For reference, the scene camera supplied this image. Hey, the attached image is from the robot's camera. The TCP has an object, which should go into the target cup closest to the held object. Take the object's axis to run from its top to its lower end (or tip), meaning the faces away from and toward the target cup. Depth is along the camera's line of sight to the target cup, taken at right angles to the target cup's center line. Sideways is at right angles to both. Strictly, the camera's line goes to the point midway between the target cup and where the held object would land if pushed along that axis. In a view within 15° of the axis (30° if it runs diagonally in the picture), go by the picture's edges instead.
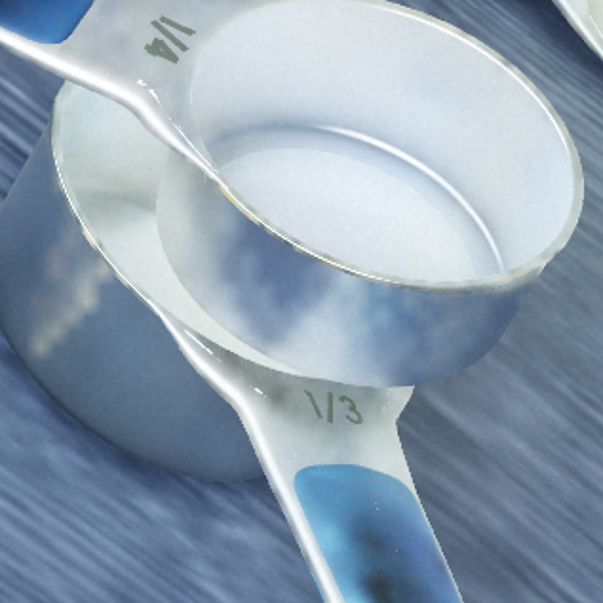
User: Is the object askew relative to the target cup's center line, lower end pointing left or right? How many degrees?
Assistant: 12° right
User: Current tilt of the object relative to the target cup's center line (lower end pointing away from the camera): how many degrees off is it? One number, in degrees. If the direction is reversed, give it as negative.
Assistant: 8
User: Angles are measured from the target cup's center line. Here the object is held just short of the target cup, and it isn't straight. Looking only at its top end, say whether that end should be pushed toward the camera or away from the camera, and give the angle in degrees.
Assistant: Away from the camera, 8°
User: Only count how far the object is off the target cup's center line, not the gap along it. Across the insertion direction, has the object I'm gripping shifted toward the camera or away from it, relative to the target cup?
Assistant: It has shifted toward the camera.
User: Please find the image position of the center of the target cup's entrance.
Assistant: [245, 212]
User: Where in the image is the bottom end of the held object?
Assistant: [332, 256]
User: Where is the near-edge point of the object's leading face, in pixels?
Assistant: [258, 359]
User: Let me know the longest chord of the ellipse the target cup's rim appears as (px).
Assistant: 421
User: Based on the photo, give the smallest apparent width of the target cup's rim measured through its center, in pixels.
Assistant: 236
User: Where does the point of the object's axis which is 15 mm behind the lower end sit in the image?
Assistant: [363, 184]
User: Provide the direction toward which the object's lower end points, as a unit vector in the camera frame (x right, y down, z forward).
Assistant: [-0.30, 0.70, 0.64]
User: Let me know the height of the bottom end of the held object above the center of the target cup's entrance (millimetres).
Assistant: 8.2
